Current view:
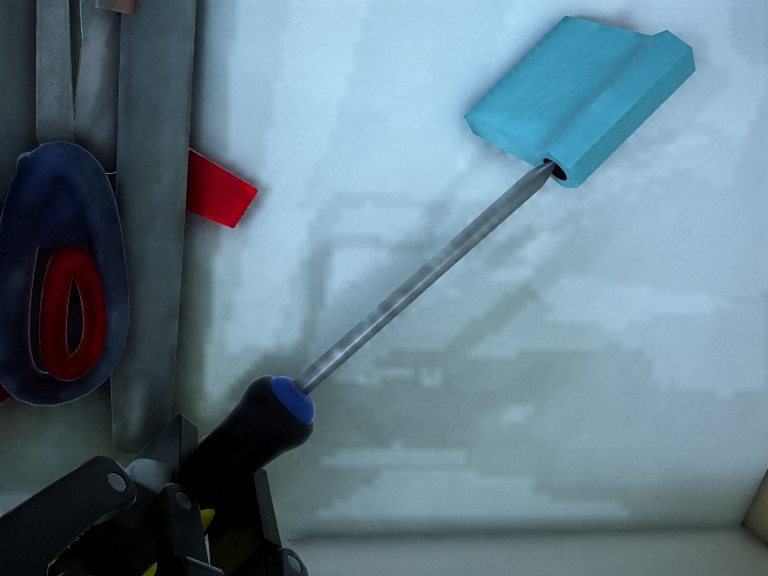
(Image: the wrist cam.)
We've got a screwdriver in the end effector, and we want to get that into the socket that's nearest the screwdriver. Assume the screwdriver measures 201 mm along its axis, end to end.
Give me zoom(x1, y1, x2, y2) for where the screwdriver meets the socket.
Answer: zoom(480, 120, 580, 220)
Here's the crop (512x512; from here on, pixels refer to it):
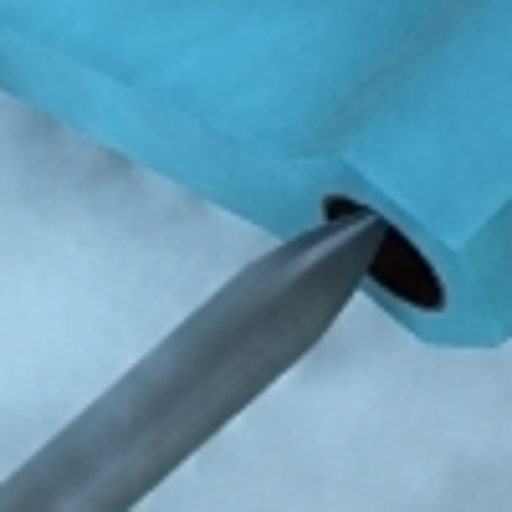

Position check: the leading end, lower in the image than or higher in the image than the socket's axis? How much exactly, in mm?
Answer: higher, 1.7 mm

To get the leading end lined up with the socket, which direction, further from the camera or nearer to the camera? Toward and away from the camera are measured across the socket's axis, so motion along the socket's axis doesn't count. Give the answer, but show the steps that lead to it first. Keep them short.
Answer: Leading end at (378, 217), socket at (383, 253)
Gap along the axis ≈ 0.3 mm
Pushed straight in, it lands at (382, 213)
Its miss has a component of 27.6 px nearer to the camera
Scale that way ≈ 6.02 px/mm
Offset = 27.6 / 6.02 = 4.6 mm
=> further

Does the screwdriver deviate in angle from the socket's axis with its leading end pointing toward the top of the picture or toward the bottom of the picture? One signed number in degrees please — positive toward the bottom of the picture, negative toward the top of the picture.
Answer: 2
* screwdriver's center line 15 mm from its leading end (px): (183, 396)
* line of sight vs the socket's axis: 71°
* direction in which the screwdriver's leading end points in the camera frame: [0.73, -0.68, -0.06]
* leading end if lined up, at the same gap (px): (379, 257)
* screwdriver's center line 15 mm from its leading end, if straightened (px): (193, 400)
